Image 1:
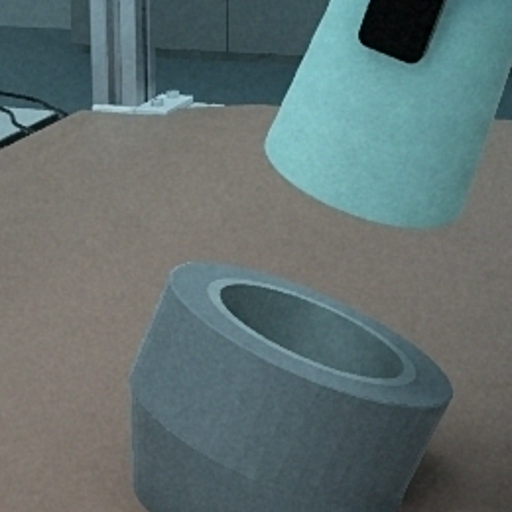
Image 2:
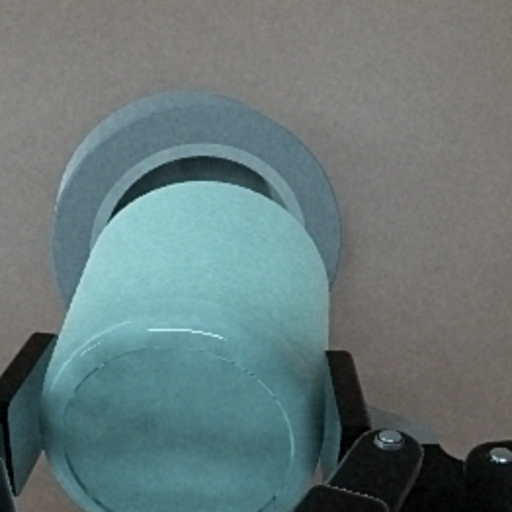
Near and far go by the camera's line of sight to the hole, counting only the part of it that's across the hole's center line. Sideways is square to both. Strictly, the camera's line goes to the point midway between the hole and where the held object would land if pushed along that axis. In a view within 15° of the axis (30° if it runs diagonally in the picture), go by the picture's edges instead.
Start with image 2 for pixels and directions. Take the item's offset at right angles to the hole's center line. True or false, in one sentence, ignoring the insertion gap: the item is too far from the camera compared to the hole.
False, it is not too far from the camera.

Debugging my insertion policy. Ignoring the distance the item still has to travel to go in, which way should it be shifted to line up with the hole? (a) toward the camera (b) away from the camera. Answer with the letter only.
b

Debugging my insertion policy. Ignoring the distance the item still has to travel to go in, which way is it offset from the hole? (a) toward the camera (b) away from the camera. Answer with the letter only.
a

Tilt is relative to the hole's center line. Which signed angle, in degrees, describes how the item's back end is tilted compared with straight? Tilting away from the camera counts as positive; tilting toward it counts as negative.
-5°

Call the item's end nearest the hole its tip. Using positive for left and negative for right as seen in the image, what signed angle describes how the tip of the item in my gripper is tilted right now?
-12°

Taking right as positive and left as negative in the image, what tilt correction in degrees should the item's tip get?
-12°

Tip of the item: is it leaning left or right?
Right.

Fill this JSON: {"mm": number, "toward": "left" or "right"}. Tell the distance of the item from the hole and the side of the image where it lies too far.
{"mm": 5.0, "toward": "left"}
